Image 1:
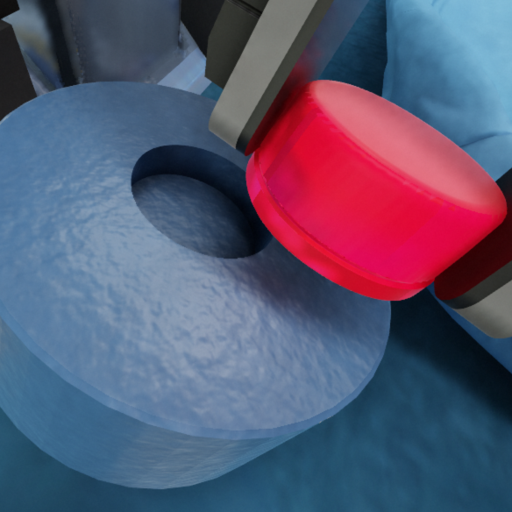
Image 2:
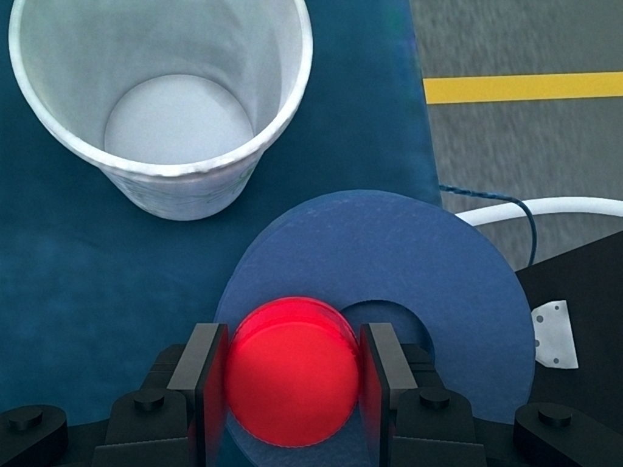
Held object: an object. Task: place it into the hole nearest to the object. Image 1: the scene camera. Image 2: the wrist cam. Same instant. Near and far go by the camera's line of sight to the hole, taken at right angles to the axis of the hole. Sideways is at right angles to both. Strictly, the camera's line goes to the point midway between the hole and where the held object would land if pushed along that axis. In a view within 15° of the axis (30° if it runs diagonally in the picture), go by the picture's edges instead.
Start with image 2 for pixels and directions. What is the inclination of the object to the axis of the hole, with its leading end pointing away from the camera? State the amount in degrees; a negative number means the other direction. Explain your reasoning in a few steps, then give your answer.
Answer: Leading end at (294, 359)
10 mm back along its center line: (294, 375)
If it were straight, that would be at (294, 372)
The difference has a component of 2.1 px further from the camera
At about 4.31 px/mm, that's 2.1 / 4.31 = 0.5 mm
Its rear end leans asin(0.5 / 10) = 3° that way, so its leading end points nearer to the camera
=> -3
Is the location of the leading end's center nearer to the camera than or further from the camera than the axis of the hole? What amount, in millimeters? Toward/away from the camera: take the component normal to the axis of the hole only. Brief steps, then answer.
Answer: Image 2: leading end at (294, 359), hole at (374, 358)
Image 1: leading end at (332, 213), hole at (206, 194)
Let g be the gap along the axis, d the offset away from image 2's camera, and s the offset to the right in image 2
s ≈ -19.7 mm
In image 2 it looks -7.0 mm out along the axis: 0.31 g + 0.94 d + 0.16 s = -7.0
In image 1 it looks 6.8 mm out along the axis: 0.77 g + 0.63 d + 0.03 s = 6.8
Solving: g = 17.7 mm, d = -9.9 mm
=> nearer, 9.9 mm
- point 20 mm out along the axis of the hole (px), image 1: (246, 118)
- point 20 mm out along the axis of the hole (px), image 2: (384, 383)
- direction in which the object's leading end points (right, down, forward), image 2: [-0.01, -0.16, 0.99]
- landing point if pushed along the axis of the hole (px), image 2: (294, 340)
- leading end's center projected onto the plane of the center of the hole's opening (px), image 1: (279, 273)
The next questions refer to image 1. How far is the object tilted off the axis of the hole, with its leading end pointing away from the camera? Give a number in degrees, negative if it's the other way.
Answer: -3
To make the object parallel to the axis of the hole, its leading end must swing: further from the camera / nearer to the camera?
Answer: further
